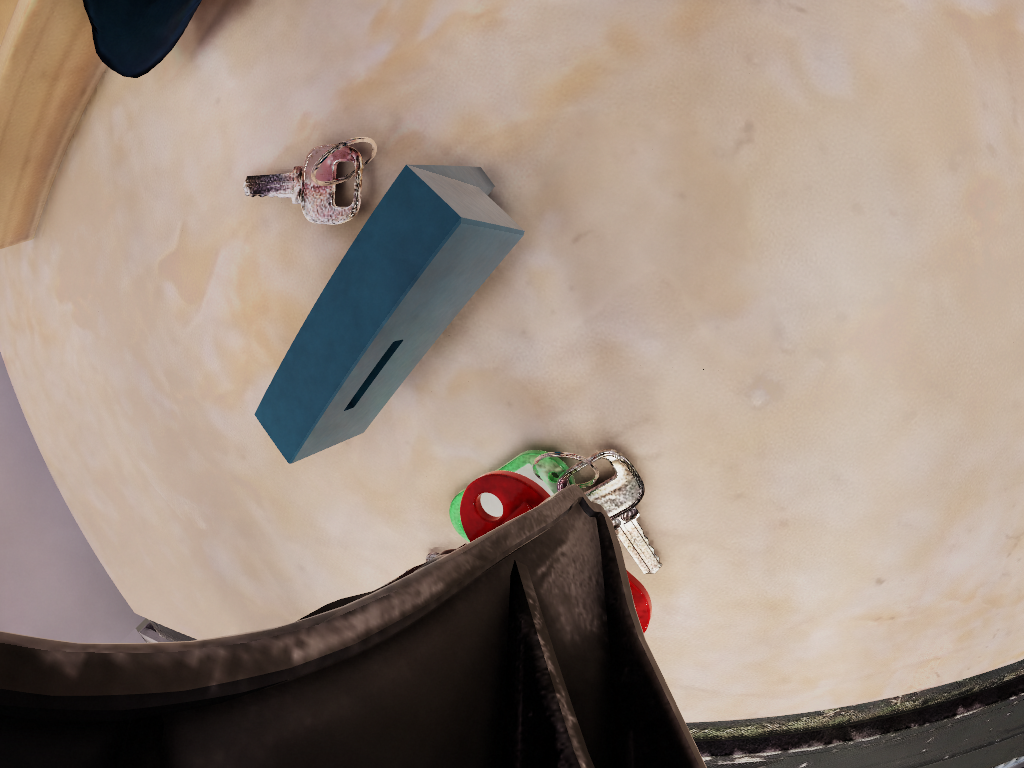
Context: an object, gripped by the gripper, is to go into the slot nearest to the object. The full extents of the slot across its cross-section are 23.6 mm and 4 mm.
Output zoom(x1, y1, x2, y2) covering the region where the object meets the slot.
zoom(300, 260, 630, 590)
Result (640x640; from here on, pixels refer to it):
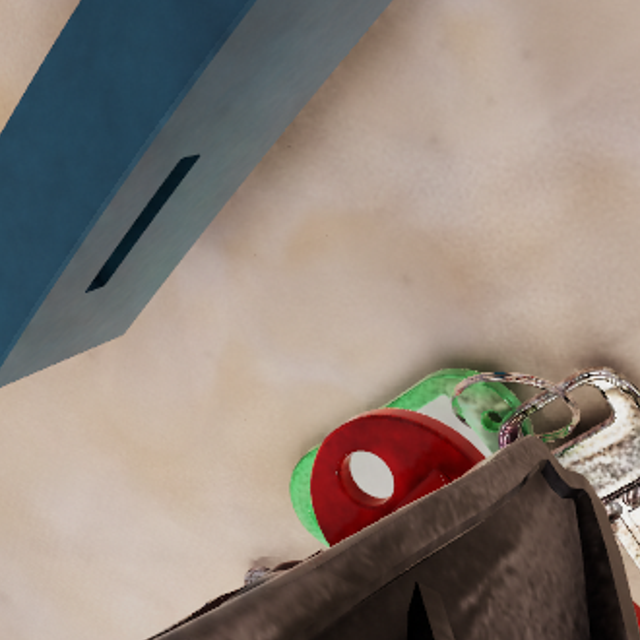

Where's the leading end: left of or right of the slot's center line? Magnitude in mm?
Right, 1 mm

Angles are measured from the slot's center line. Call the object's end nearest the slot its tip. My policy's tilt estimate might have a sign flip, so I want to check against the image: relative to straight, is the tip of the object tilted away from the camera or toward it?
The tip is tilted away from the camera.

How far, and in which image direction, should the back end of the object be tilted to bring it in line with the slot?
3° to the left

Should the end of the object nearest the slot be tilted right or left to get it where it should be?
right
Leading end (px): (330, 433)
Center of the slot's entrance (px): (139, 226)
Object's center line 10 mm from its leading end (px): (395, 498)
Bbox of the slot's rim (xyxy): [83, 153, 202, 293]
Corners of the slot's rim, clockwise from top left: (181, 157), (202, 153), (104, 286), (83, 293)
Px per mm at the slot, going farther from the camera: 2.8
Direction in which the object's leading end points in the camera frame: [-0.71, -0.68, 0.19]
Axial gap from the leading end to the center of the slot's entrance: 33 mm
